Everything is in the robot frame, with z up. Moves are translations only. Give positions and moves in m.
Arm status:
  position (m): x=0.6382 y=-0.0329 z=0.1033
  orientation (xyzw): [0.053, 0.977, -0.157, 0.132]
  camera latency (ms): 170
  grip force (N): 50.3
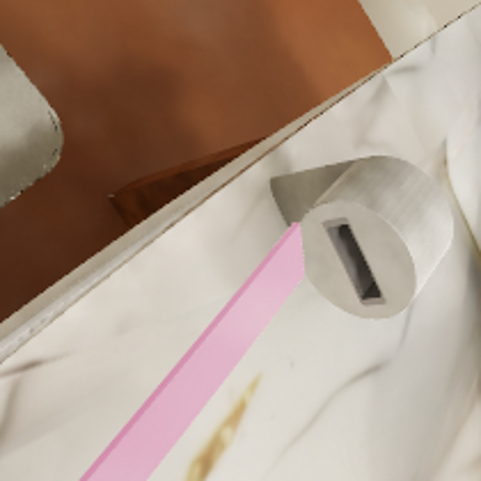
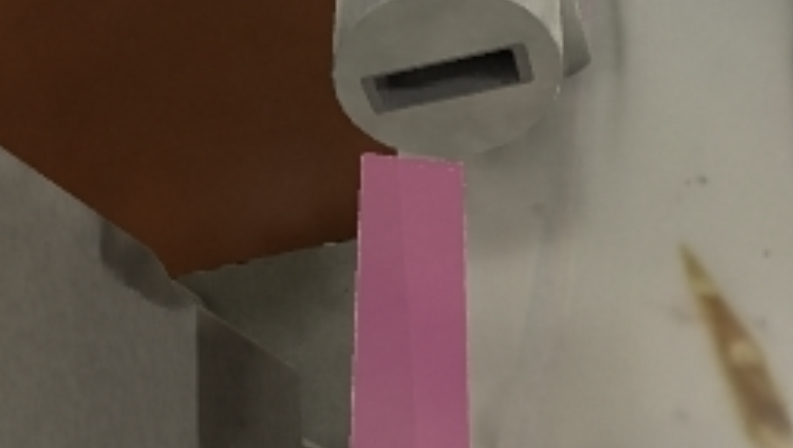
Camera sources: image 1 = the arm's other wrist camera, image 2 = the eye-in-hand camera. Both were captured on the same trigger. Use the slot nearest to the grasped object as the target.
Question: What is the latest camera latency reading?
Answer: 170 ms
